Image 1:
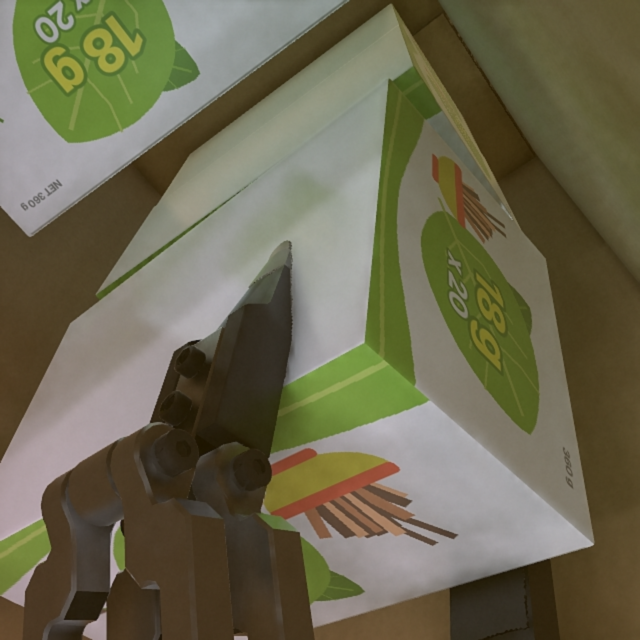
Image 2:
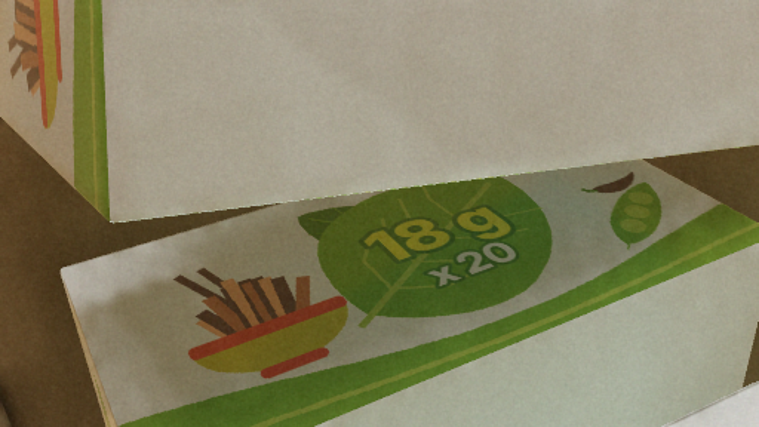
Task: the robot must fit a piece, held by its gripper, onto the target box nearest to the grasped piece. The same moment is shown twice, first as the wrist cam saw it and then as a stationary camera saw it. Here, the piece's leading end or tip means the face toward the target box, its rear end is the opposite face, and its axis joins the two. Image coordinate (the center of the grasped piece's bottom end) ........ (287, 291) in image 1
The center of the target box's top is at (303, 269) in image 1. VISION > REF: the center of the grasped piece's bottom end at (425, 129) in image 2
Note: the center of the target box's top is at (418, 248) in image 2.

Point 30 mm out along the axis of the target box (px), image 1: (297, 309)
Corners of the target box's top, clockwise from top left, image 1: (92, 295), (413, 64), (527, 241), (218, 426)
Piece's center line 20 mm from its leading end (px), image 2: (433, 20)
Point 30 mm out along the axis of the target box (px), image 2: (414, 121)
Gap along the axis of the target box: 32 mm
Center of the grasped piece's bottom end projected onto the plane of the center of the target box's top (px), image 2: (428, 267)
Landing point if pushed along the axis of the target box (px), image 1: (295, 250)
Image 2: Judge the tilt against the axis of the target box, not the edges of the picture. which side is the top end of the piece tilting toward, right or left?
right
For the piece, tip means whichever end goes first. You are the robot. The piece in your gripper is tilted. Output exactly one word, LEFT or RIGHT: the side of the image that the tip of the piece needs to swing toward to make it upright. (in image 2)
RIGHT
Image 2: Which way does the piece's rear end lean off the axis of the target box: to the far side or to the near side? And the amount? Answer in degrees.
Far side, 14 degrees
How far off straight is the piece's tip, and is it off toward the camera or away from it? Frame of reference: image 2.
14°, toward the camera
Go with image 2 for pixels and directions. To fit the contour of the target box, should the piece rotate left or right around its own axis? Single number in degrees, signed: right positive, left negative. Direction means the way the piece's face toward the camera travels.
-5
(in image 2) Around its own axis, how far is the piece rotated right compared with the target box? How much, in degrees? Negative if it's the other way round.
5
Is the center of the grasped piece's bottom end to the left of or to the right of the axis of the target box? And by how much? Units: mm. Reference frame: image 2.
Right, 2 mm
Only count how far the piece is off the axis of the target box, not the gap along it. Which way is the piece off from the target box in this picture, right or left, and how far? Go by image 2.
Right, 2 mm
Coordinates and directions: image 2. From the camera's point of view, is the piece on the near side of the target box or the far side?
The near side.
